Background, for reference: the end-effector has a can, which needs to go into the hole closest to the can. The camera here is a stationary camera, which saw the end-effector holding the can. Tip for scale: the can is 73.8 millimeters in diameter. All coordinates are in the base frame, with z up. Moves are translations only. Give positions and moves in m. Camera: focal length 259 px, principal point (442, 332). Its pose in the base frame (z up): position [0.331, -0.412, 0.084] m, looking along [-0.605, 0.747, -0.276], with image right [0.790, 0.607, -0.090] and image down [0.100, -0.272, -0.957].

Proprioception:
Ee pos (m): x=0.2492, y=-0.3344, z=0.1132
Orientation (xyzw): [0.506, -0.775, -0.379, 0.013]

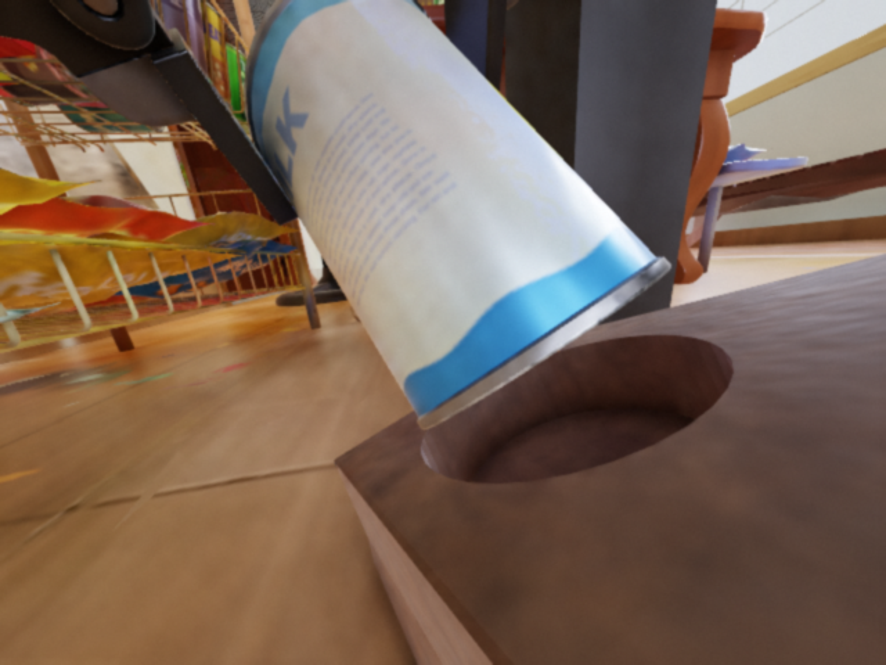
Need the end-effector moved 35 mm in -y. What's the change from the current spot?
x=0.0000, y=-0.0350, z=0.0000
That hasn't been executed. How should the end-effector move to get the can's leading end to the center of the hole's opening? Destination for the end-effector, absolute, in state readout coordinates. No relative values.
x=0.2531, y=-0.3357, z=0.1039
